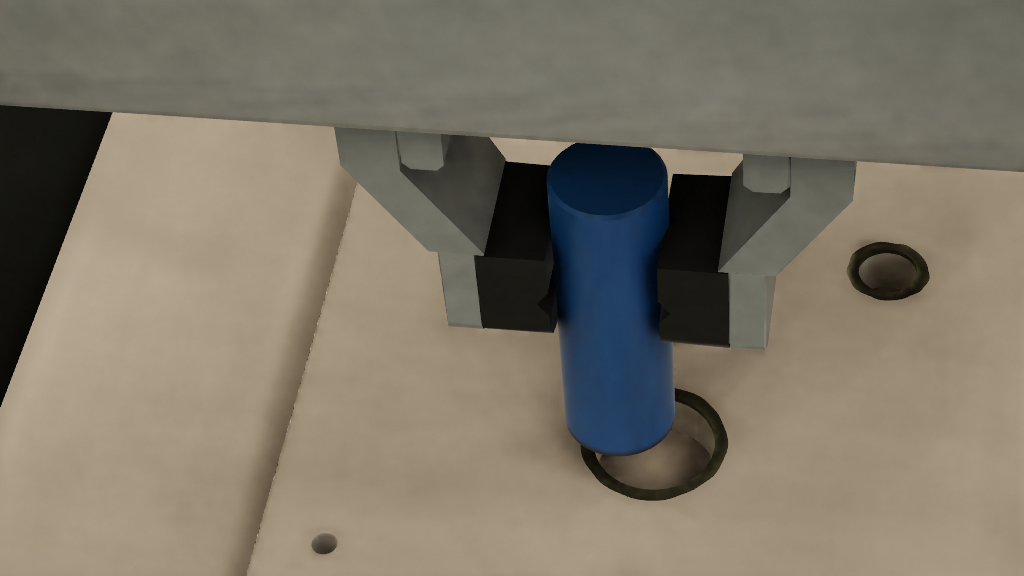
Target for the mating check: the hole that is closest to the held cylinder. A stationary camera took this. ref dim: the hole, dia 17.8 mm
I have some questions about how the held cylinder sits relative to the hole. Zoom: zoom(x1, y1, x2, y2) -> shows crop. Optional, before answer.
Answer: zoom(400, 96, 880, 576)
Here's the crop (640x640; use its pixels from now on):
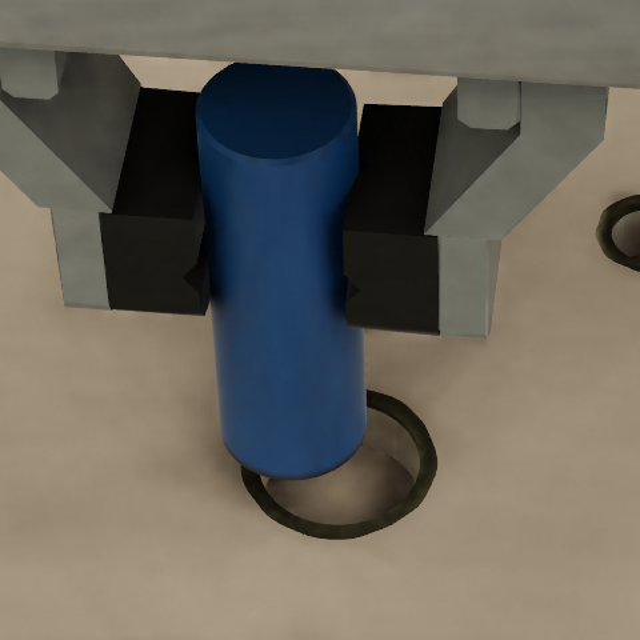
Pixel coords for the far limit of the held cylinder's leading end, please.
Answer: (291, 371)
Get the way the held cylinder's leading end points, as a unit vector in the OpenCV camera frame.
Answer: [0.06, 0.68, 0.73]
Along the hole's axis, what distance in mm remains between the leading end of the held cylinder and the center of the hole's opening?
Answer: 7.9 mm
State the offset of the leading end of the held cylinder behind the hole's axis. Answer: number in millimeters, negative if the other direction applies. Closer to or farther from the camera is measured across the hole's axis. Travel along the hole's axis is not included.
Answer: -1.3
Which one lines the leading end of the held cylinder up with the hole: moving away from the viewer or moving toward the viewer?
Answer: Away
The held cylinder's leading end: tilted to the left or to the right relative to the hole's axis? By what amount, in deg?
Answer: Left, 0.1 degrees
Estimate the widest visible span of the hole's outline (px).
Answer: 162 px
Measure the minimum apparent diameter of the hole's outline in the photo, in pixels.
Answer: 125 px
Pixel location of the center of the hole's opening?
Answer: (339, 461)
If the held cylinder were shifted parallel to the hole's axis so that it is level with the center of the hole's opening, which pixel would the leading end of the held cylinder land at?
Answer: (296, 472)
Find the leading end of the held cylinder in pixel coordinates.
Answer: (293, 426)
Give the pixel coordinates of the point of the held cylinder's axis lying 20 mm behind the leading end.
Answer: (286, 303)
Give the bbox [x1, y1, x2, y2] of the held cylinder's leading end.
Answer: [220, 371, 366, 483]
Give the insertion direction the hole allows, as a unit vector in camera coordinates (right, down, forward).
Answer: [0.07, 0.68, 0.73]
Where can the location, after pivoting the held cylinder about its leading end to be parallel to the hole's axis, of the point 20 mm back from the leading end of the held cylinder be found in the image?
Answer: (286, 304)
